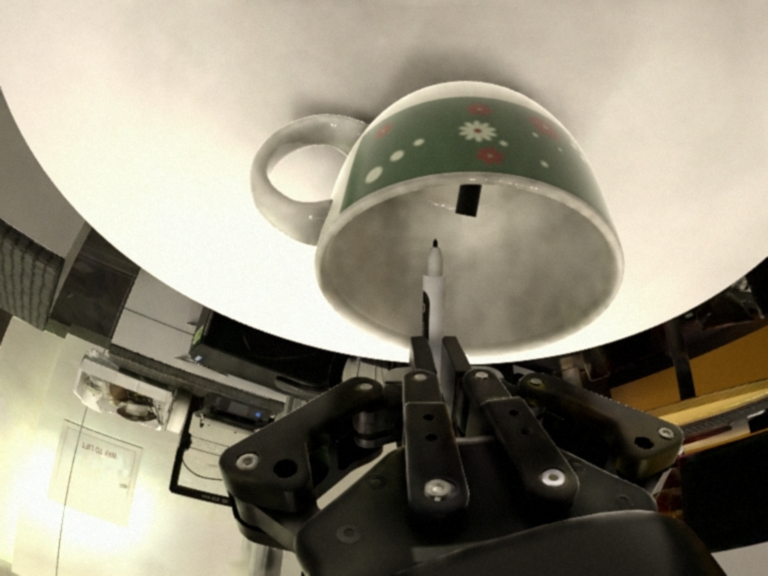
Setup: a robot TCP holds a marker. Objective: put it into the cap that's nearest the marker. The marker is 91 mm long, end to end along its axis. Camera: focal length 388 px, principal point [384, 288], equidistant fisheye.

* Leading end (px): [435, 238]
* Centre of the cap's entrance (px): [465, 215]
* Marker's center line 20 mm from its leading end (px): [434, 284]
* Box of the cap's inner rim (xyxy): [457, 213, 473, 217]
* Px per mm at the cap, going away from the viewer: 0.1
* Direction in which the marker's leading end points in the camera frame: [0.01, -0.99, -0.12]
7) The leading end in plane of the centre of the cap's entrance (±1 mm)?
No
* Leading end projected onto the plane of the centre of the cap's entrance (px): [440, 210]
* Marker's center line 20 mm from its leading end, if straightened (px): [426, 283]
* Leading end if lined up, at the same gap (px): [460, 241]
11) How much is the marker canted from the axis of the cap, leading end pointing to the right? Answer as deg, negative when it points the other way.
-10
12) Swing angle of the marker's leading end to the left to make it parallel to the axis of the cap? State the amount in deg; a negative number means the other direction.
-10
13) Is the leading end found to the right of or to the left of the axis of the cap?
Left
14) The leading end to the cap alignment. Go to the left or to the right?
Right
